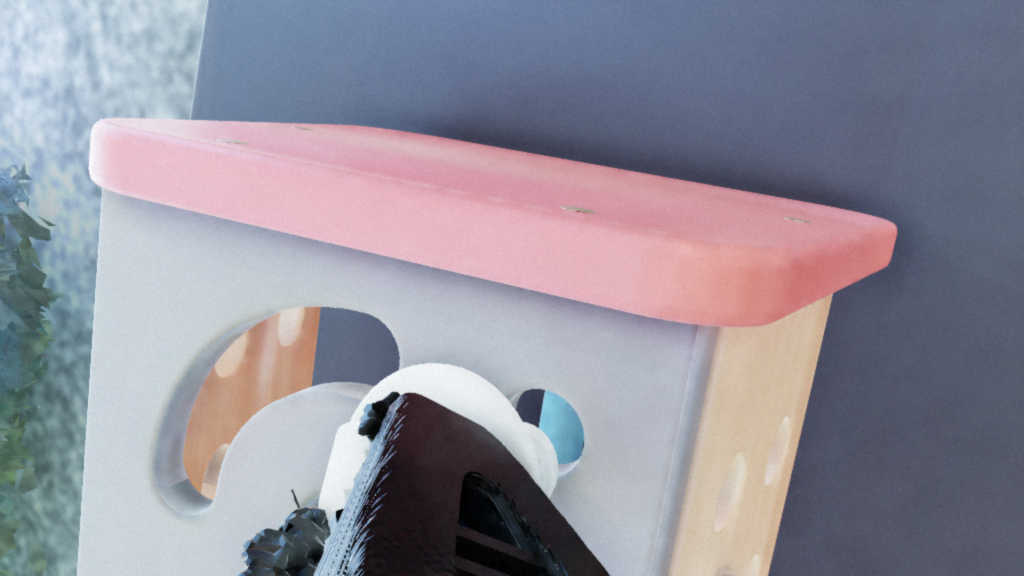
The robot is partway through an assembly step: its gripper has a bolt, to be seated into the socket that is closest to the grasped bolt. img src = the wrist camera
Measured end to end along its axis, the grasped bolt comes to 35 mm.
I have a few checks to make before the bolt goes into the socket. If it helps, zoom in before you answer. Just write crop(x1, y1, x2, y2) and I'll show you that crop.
crop(430, 340, 640, 550)
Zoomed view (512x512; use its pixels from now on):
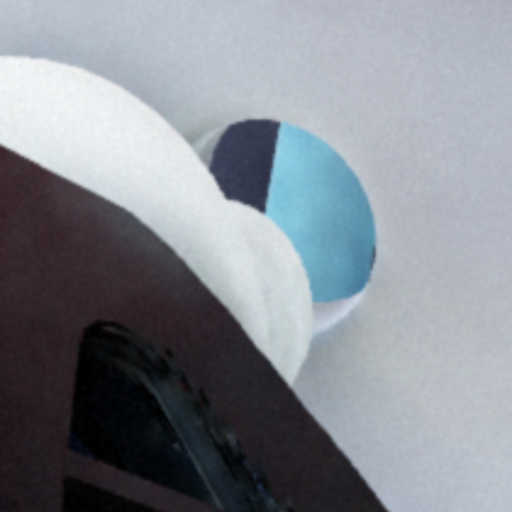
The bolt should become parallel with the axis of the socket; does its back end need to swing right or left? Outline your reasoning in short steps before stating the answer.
Leading end at (233, 305)
10 mm back along its center line: (149, 321)
If it were straight, that would be at (174, 354)
The difference has a component of 27.3 px left
At about 14.92 px/mm, that's 27.3 / 14.92 = 1.8 mm
Its back end leans asin(1.8 / 10) = 10° that way, so its leading end points right
So: Right
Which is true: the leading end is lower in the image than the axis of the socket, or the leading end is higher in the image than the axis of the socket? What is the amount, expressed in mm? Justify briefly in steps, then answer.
Leading end at (233, 305), socket at (265, 232)
Gap along the axis ≈ 5.8 mm
Pushed straight in, it lands at (265, 279)
Its miss has a component of 47.2 px down in the image
Scale that way ≈ 14.15 px/mm
Offset = 47.2 / 14.15 = 3.3 mm
So: Lower, 3.3 mm
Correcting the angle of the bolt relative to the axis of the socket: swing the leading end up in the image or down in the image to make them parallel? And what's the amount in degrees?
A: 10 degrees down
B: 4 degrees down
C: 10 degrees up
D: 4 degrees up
C
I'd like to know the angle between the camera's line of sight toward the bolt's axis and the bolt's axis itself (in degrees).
32 degrees
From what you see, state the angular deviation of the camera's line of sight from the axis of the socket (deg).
27 degrees
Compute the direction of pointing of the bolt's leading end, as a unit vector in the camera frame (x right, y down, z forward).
[0.54, 0.06, 0.84]
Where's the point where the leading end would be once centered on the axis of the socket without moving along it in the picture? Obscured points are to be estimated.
(234, 256)
